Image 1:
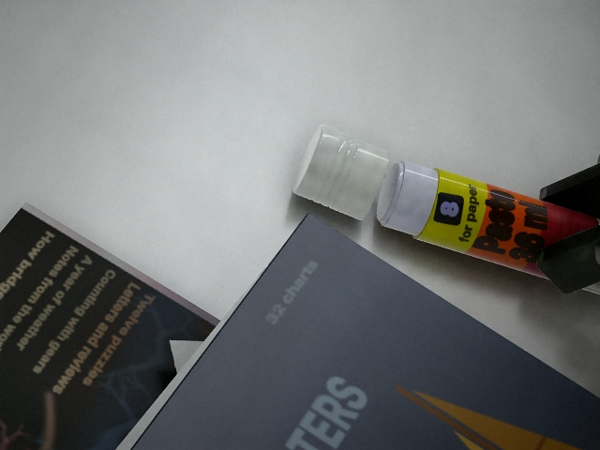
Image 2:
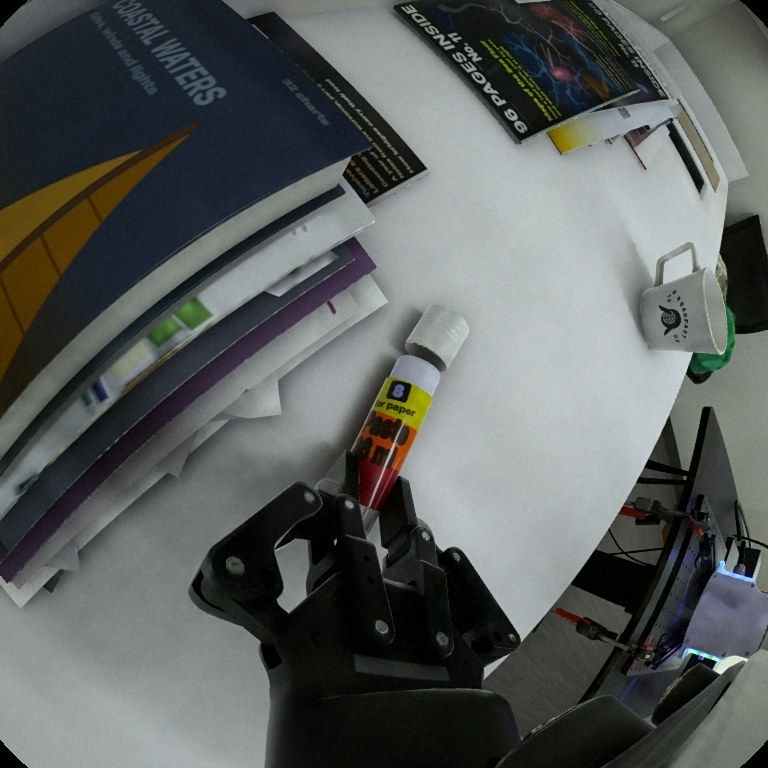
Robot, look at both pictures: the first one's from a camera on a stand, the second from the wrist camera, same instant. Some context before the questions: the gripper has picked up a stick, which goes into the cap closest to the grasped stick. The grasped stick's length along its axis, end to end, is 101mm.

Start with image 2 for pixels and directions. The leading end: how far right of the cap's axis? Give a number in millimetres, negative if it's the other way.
+0.3
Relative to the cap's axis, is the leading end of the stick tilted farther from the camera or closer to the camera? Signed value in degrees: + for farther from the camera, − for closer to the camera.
-1
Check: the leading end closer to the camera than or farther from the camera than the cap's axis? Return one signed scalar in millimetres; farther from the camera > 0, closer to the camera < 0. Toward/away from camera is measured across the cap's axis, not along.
+0.4
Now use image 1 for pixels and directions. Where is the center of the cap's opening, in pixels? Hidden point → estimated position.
(374, 186)
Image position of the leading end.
(387, 191)
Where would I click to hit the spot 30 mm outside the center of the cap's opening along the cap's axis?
(444, 215)
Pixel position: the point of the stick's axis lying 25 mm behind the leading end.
(446, 209)
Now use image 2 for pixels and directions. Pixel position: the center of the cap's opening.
(425, 357)
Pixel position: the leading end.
(420, 365)
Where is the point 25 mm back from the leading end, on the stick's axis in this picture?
(402, 403)
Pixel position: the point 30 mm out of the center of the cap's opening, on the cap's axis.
(398, 400)
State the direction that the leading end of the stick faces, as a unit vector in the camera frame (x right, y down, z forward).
[0.43, -0.88, 0.22]
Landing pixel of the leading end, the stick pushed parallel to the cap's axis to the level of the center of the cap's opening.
(425, 358)
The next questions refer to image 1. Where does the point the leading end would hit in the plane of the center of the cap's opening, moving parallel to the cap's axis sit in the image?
(374, 186)
